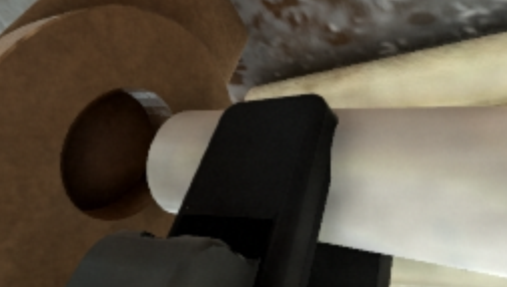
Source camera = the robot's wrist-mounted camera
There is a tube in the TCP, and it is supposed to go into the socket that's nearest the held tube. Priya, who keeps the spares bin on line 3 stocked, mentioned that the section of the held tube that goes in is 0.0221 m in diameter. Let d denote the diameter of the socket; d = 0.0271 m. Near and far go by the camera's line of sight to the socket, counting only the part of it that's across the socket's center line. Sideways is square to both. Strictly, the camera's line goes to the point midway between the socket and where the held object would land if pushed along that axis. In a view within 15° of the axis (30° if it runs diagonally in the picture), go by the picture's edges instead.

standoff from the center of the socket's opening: 4.1 mm
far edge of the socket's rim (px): (177, 160)
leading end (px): (186, 160)
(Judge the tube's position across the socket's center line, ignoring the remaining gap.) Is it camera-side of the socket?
No.
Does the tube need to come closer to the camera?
Yes.
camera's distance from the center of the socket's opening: 10.4 cm
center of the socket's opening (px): (126, 151)
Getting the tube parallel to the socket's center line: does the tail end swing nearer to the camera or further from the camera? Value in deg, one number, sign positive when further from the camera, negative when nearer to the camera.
-4
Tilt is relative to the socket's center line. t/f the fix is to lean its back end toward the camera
true
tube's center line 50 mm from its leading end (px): (394, 177)
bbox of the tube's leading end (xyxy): [145, 110, 220, 213]
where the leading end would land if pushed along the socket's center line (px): (175, 158)
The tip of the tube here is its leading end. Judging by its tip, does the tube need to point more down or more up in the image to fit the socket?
up
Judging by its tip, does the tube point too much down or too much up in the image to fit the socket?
down
